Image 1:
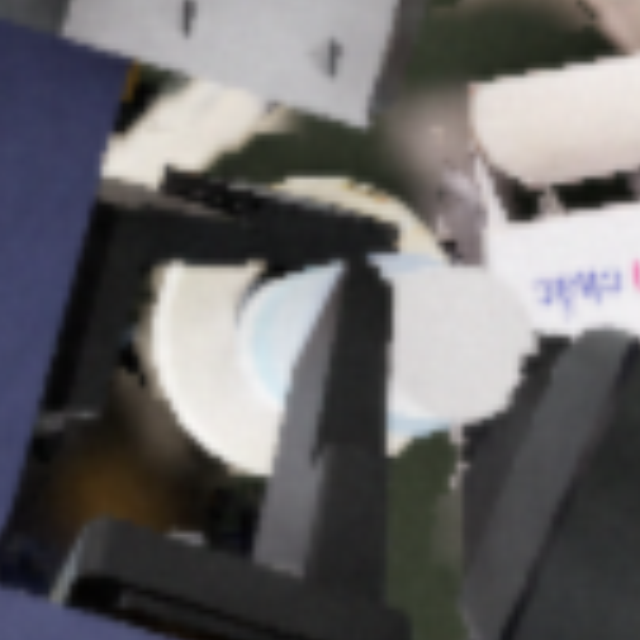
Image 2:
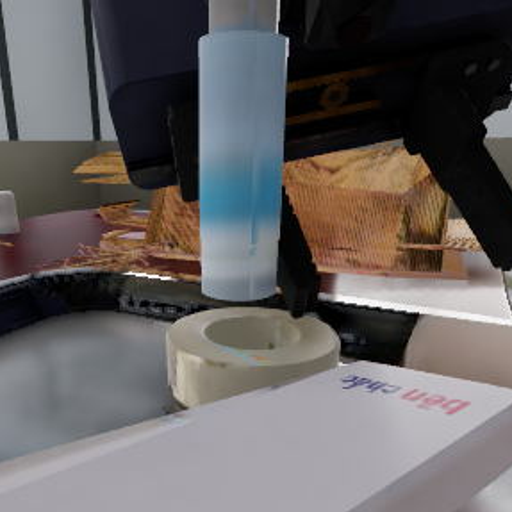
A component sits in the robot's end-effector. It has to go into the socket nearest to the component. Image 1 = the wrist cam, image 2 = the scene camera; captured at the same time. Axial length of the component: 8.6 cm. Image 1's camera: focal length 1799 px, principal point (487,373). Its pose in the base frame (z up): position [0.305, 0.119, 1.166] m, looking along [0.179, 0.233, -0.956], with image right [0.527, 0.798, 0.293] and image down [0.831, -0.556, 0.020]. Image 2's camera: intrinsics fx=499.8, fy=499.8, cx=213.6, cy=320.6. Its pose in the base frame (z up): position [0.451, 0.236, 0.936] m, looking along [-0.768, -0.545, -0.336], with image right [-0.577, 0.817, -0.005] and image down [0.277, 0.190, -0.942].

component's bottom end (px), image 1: (303,345)
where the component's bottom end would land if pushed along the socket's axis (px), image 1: (289,345)
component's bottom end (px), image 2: (238,290)
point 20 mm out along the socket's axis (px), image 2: (253,263)
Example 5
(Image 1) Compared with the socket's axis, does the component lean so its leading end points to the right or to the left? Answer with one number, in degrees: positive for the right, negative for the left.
0.0
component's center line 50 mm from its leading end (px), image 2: (242,98)
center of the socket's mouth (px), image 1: (317,329)
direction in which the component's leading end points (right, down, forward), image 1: [-0.29, -0.01, 0.96]
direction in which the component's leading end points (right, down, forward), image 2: [0.00, 0.94, 0.33]
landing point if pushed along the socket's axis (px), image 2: (238,328)
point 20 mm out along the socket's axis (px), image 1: (344,329)
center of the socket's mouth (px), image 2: (252,332)
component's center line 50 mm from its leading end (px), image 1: (381,344)
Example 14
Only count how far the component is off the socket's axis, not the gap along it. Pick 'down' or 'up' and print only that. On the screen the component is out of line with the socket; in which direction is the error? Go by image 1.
down
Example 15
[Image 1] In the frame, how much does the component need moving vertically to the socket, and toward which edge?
2 mm, toward the top edge
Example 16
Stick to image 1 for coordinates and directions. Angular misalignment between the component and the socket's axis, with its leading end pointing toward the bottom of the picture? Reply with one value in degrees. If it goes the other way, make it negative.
+0.4
